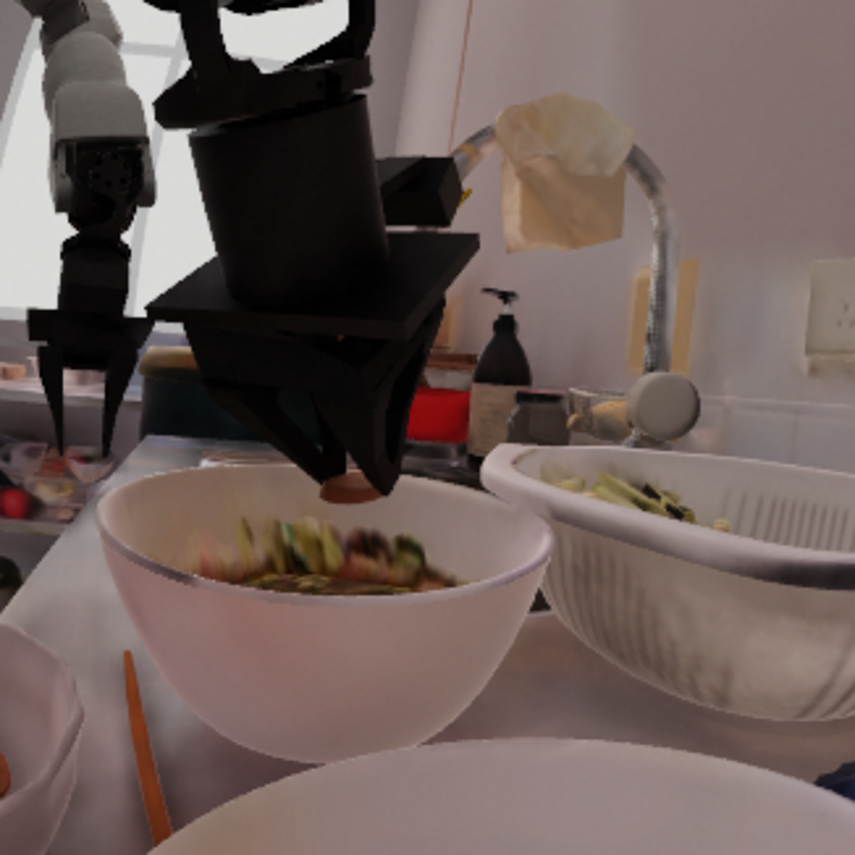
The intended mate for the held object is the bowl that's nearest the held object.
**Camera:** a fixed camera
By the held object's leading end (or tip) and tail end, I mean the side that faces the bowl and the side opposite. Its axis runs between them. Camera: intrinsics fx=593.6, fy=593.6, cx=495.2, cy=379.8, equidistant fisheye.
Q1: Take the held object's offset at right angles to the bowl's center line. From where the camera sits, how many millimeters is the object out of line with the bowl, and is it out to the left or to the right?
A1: 13 mm, to the right
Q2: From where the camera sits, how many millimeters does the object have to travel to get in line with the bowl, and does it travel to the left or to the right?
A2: 13 mm, to the left
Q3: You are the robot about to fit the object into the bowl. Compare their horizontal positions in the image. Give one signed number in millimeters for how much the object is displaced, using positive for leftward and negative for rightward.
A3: -13 mm
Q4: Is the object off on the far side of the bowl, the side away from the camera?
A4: Yes
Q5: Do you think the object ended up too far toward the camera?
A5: No
